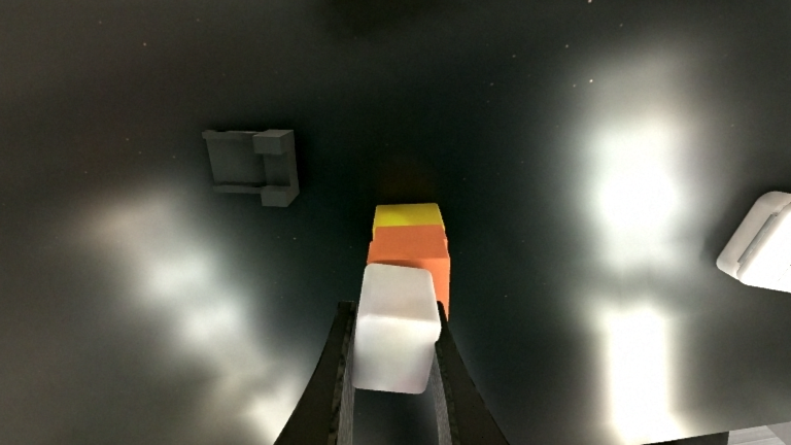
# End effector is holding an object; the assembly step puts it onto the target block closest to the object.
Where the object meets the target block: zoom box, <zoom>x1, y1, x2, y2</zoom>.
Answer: <zoom>290, 190, 500, 400</zoom>
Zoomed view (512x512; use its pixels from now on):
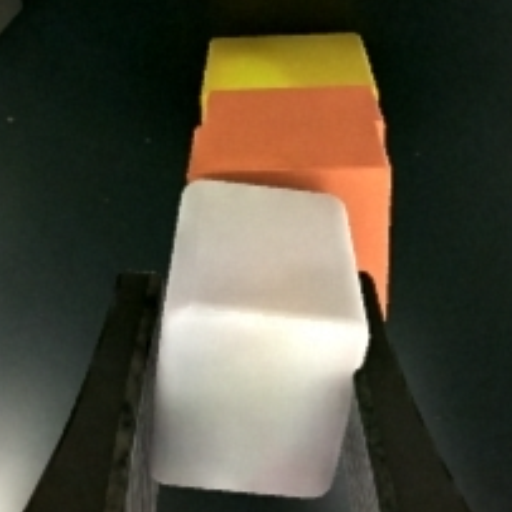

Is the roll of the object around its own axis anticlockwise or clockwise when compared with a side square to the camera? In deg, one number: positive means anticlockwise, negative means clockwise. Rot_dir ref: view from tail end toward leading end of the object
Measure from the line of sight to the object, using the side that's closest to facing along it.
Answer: -7.4

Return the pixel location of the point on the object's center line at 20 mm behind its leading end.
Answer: x=253, y=350

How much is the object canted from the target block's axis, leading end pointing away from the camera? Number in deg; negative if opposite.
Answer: 0.0

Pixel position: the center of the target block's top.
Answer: x=291, y=257

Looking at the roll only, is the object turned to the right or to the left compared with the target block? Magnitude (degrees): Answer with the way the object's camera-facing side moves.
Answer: right, 10.1 deg

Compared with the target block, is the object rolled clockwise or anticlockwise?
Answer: clockwise

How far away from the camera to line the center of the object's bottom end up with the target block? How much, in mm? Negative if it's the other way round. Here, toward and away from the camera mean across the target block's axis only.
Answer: +0.3

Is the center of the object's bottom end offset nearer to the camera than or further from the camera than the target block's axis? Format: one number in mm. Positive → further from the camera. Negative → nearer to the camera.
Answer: -0.3

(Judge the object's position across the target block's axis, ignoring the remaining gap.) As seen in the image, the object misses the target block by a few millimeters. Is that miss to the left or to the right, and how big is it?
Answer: To the left, 6.4 mm

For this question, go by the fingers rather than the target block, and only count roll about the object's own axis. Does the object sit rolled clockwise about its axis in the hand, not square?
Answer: yes

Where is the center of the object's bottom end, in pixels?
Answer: x=253, y=265
